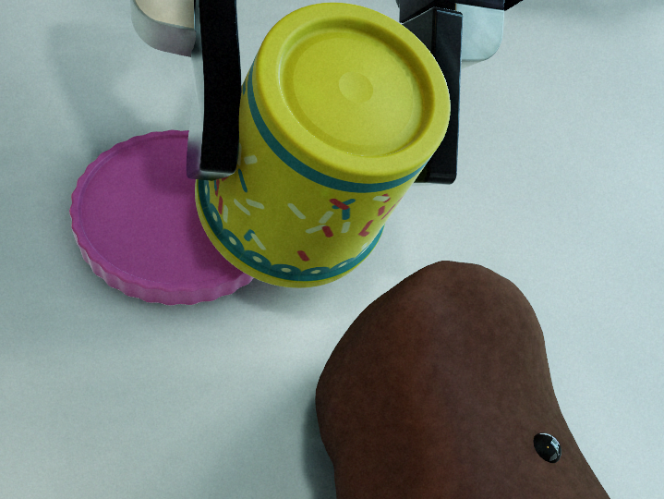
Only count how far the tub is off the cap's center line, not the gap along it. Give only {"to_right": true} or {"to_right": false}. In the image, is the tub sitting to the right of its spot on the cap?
{"to_right": true}

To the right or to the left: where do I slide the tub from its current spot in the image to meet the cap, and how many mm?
To the left, 27 mm

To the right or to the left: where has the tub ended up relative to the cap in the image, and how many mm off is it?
To the right, 27 mm

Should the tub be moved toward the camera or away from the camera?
away from the camera

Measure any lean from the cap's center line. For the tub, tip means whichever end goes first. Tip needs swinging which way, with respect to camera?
Toward the camera.

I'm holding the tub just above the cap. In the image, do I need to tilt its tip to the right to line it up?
Yes

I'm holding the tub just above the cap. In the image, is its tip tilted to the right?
No
